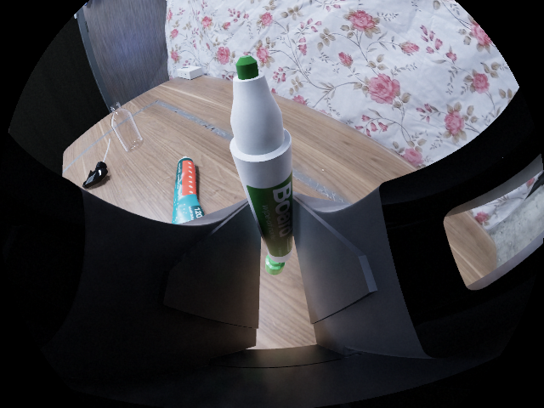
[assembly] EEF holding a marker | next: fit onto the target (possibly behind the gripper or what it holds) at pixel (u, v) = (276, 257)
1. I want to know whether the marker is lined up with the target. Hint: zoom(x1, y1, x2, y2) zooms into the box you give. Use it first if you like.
zoom(220, 200, 320, 300)
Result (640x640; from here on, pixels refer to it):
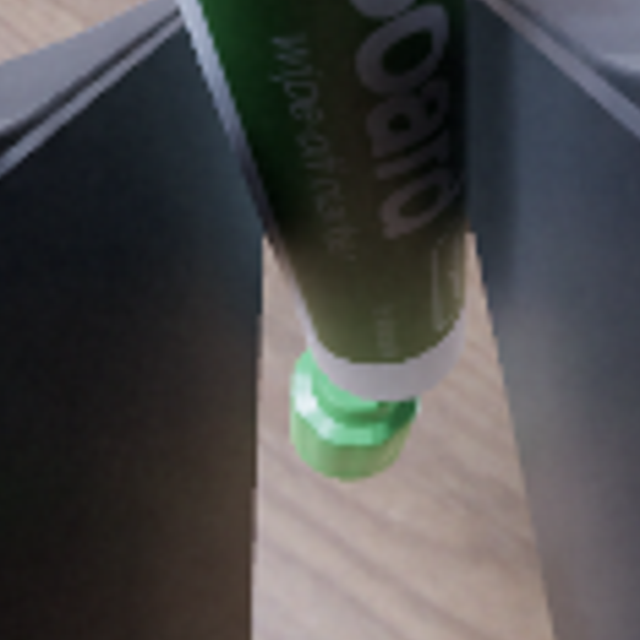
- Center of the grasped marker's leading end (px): x=387, y=328
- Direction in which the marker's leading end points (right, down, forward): [0.10, 0.55, 0.83]
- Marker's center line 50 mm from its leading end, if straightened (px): x=439, y=103
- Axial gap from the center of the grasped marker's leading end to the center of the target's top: 20.5 mm
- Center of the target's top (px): x=359, y=371
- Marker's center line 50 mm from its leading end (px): x=345, y=100
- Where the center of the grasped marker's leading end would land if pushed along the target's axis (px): x=374, y=380

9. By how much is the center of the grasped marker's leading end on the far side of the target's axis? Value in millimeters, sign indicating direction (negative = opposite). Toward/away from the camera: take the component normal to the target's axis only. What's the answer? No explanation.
-0.8
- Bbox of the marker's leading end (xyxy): [308, 256, 466, 403]
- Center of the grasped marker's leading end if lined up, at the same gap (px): x=369, y=317

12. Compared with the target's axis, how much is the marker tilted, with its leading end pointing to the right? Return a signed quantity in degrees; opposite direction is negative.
8

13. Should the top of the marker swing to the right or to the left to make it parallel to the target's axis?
Right

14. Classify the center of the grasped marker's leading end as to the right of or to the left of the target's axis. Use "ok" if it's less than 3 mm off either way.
ok
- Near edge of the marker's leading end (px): x=371, y=402
